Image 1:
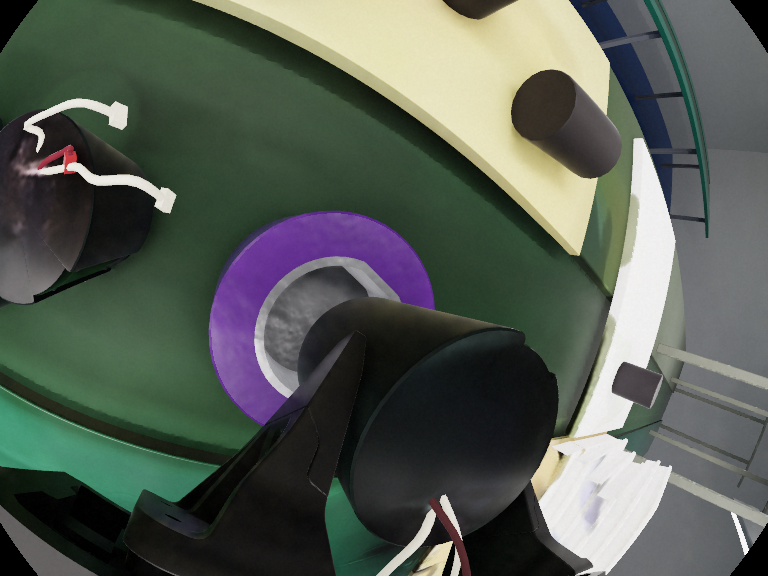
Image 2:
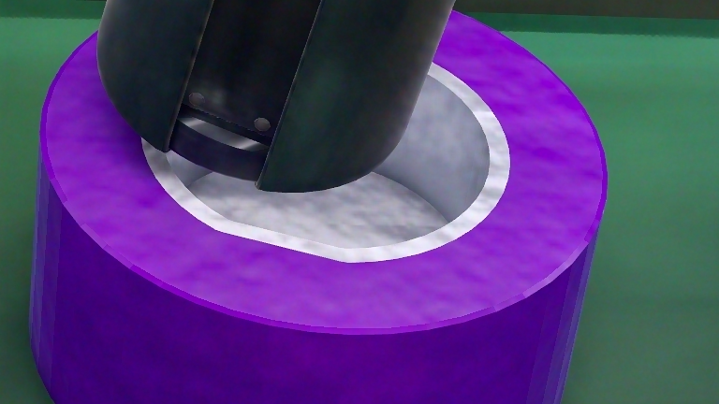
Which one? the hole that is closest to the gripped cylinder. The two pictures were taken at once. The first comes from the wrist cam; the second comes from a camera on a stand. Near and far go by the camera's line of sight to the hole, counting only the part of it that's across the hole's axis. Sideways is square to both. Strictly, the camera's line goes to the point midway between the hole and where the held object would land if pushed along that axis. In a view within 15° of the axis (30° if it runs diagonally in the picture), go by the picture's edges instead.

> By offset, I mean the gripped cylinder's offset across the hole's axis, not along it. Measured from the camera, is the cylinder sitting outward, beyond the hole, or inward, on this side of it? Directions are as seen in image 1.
Outward

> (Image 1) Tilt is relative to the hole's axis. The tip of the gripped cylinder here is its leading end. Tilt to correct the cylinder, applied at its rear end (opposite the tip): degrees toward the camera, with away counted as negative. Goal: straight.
-10°

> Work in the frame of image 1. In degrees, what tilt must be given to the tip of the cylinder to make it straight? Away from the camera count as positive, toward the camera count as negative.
-10°

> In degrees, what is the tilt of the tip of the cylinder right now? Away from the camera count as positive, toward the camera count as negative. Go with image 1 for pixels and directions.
+10°
